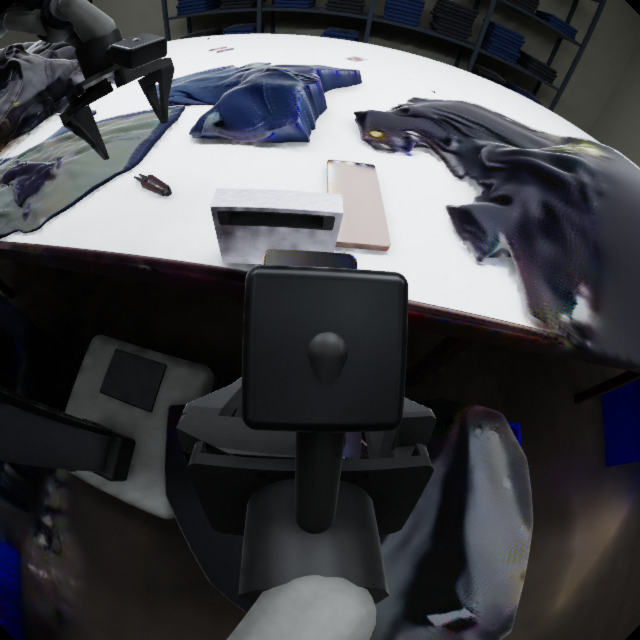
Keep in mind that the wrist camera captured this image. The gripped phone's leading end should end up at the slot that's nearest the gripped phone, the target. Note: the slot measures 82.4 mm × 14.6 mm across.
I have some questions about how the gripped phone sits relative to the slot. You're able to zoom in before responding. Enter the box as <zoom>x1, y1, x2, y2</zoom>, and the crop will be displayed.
<zoom>160, 100, 470, 410</zoom>
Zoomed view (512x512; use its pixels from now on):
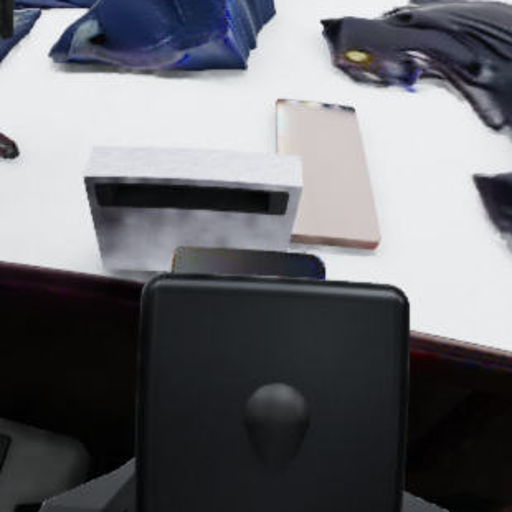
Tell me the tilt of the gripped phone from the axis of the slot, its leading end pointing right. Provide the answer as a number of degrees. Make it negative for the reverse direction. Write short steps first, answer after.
Leading end at [248, 252]
10 mm back along its center line: [248, 270]
If it were straight, that would be at [248, 268]
The difference has a component of 0.0 px left
At about 2.03 px/mm, that's 0.0 / 2.03 = 0.0 mm
Its tail end leans asin(0.0 / 10) = 0° that way
Final answer: 0
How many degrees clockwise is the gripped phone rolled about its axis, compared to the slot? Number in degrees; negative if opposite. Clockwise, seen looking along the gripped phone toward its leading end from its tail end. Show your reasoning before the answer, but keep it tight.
Across its leading end, its midline runs from [176, 249] to [319, 258]
Matched to the slot, that would run from [176, 248] to [319, 258]
So it's rolled about 1° counterclockwise
Final answer: -1
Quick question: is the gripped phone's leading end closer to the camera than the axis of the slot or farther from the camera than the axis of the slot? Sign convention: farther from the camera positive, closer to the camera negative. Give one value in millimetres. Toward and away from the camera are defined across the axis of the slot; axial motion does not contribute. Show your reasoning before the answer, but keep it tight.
Leading end at [248, 252], slot at [190, 197]
Gap along the axis ≈ 27.4 mm
Pushed straight in, it lands at [249, 213]
Its miss has a component of 12.3 px farther from the camera
Scale that way ≈ 1.32 px/mm
Offset = 12.3 / 1.32 = 9.3 mm
Final answer: +9.3
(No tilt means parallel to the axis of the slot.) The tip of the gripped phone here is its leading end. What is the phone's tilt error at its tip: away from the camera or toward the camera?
The tip is off by 7° toward the camera.
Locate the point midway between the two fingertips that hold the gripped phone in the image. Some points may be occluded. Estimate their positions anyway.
[242, 466]
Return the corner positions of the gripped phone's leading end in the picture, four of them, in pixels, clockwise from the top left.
[176, 244], [321, 253], [318, 262], [177, 253]
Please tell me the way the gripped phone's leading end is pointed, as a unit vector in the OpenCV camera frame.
[0.02, -0.94, 0.34]
